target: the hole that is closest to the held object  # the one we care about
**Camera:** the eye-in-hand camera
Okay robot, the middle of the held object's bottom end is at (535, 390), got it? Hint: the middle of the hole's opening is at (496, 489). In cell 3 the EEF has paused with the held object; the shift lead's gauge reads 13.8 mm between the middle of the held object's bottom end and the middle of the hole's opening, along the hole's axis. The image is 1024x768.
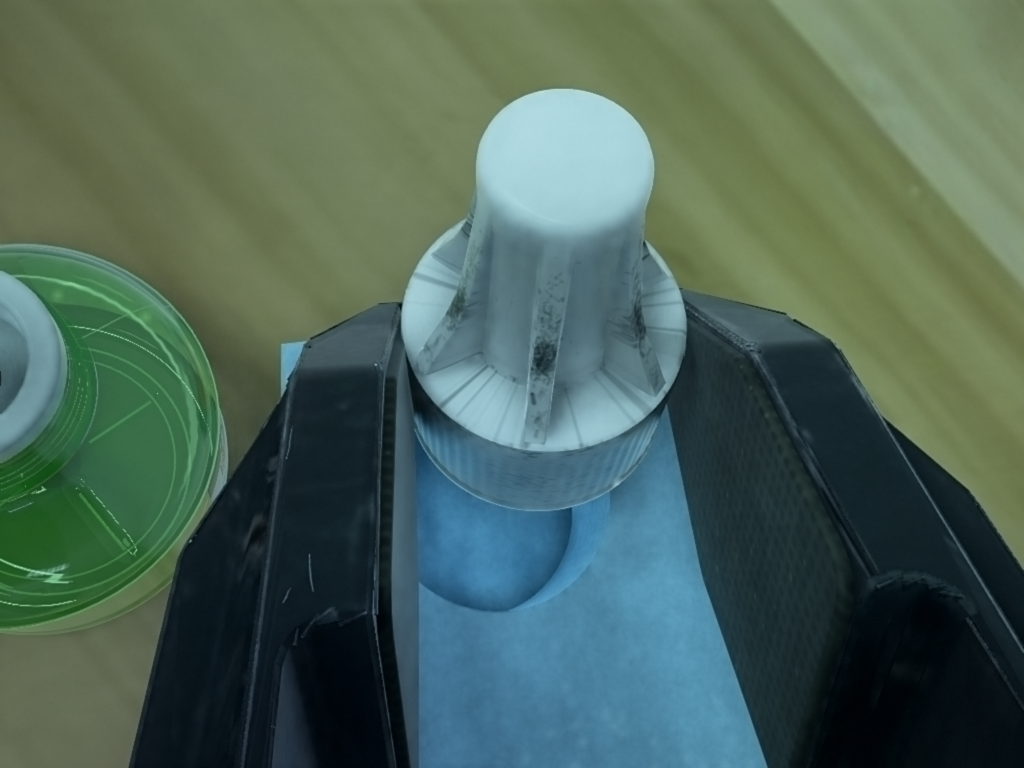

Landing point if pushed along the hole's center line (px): (508, 418)
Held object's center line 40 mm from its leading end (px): (564, 174)
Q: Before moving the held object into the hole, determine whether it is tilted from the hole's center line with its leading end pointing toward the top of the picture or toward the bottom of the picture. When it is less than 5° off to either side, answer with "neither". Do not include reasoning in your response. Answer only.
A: Down
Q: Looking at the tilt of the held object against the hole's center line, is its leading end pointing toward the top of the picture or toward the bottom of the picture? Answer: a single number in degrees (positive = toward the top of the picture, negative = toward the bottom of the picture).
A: -9
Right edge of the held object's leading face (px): (660, 387)
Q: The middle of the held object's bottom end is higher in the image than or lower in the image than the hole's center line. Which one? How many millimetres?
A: Higher, 9 mm
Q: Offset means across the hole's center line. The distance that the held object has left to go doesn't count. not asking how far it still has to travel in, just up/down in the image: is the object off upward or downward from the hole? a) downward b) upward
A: b
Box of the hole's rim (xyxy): [377, 375, 609, 611]
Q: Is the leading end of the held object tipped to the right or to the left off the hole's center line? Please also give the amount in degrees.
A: Right, 11°
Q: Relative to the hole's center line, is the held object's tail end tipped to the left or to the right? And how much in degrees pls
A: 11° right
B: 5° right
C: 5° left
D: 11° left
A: D
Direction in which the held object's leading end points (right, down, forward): [-0.03, 0.41, 0.91]
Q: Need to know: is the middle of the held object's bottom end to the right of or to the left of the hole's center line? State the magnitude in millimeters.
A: Right, 2 mm
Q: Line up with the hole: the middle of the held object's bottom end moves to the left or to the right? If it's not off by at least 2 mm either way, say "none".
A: none
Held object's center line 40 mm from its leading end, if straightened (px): (666, 249)
